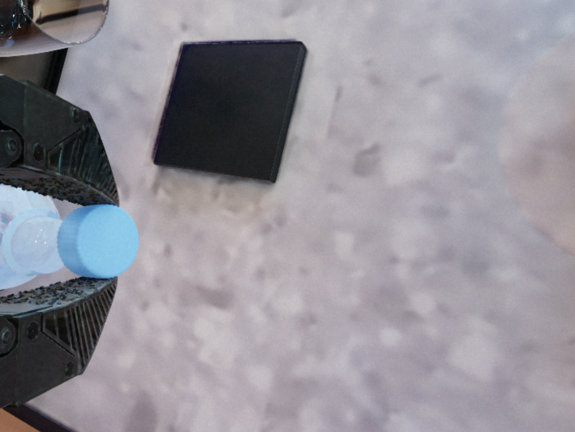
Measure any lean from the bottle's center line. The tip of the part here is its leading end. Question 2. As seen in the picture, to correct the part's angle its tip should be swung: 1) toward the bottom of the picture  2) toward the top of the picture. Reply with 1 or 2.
2

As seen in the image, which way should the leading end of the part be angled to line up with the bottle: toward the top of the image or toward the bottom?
top

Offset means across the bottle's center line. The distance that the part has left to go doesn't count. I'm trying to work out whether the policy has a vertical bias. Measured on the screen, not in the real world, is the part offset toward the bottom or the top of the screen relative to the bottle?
Top

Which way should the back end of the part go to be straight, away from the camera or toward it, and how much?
Away from the camera, 9 degrees.

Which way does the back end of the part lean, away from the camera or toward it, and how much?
Toward the camera, 9 degrees.

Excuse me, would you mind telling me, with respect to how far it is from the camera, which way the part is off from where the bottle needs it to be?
Too near the camera
